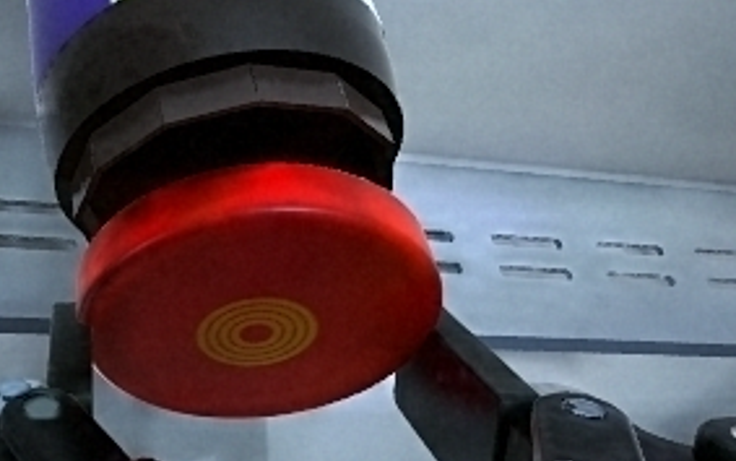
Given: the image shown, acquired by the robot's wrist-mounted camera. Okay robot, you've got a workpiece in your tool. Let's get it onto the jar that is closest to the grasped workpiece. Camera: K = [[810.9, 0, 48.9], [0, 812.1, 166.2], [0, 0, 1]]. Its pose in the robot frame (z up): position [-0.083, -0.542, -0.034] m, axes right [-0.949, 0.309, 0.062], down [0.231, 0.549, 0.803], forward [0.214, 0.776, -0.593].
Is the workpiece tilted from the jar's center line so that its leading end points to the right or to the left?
Right

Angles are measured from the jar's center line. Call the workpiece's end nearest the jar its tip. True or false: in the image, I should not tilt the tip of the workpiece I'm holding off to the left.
False

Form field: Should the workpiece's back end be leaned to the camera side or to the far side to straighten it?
The back end should be leaned 10° to the far side.

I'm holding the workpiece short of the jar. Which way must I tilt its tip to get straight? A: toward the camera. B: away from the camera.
A
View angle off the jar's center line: 58°
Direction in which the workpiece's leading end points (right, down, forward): [0.02, -0.70, 0.72]
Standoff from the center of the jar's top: 9 mm
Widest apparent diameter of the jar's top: 324 px
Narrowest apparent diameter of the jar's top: 168 px

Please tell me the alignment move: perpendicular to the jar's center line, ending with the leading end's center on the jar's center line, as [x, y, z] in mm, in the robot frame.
[-1.0, -13.7, 0.0]
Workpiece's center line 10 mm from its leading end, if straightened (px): (258, 333)

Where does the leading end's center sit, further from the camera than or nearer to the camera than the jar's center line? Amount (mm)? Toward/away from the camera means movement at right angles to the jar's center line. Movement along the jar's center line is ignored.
14 mm further
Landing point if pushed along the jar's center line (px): (237, 243)

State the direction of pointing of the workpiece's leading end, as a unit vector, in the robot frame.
[-0.03, 0.18, -0.98]
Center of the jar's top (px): (233, 205)
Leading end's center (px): (246, 283)

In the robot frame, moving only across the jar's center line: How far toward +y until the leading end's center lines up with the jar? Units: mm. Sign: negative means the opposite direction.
-14
